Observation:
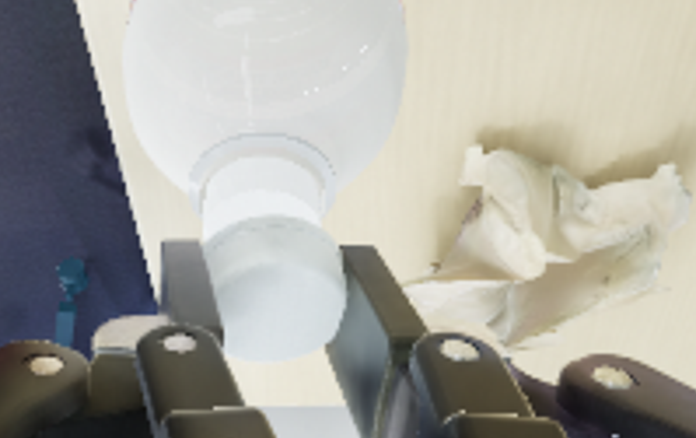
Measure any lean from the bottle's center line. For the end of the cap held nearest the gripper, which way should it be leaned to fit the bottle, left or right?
left

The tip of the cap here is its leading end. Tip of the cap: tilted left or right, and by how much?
Left by 6°

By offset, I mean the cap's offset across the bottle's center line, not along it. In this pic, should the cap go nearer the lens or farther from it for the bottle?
Nearer

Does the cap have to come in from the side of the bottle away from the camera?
Yes

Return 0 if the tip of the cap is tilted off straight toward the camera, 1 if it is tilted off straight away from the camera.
1

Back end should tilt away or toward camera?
away
